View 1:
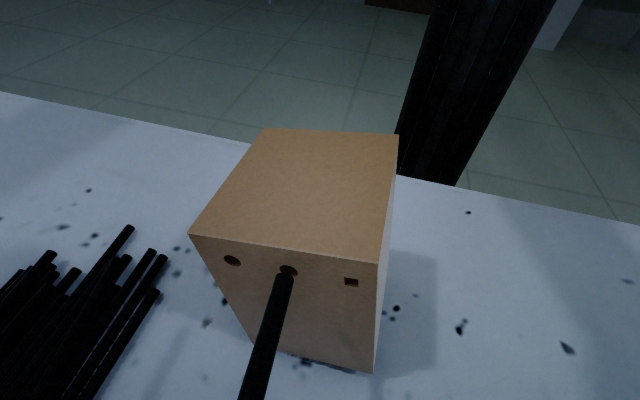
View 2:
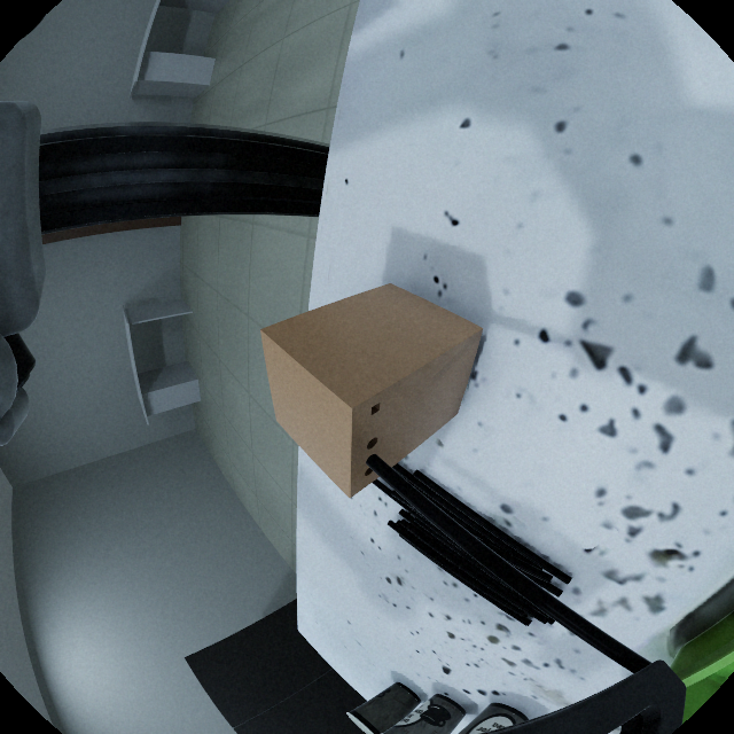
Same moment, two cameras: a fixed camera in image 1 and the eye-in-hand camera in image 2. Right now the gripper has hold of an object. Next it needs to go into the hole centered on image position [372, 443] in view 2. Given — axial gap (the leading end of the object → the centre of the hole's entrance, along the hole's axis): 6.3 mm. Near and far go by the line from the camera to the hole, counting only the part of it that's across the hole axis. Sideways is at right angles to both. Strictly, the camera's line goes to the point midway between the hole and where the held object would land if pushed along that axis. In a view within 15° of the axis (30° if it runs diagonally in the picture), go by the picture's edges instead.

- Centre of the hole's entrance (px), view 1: (288, 271)
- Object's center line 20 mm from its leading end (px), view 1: (261, 360)
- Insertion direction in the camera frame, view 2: [-0.68, -0.48, 0.56]
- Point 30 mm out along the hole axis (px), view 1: (242, 388)
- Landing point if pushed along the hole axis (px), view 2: (359, 448)
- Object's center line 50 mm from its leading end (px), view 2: (487, 557)
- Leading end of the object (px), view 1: (284, 278)
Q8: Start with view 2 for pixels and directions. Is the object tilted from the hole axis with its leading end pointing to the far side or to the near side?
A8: Far side
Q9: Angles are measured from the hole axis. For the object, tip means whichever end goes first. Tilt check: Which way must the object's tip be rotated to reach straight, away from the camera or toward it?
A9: The tip must be rotated 9° toward the camera.
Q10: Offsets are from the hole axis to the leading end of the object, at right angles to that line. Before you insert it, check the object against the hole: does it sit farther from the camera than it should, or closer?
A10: Closer
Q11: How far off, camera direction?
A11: 5.2 mm too close to the camera.
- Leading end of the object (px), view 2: (371, 459)
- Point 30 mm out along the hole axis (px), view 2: (435, 495)
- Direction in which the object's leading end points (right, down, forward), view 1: [0.15, -0.63, 0.77]
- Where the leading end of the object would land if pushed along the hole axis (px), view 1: (292, 258)
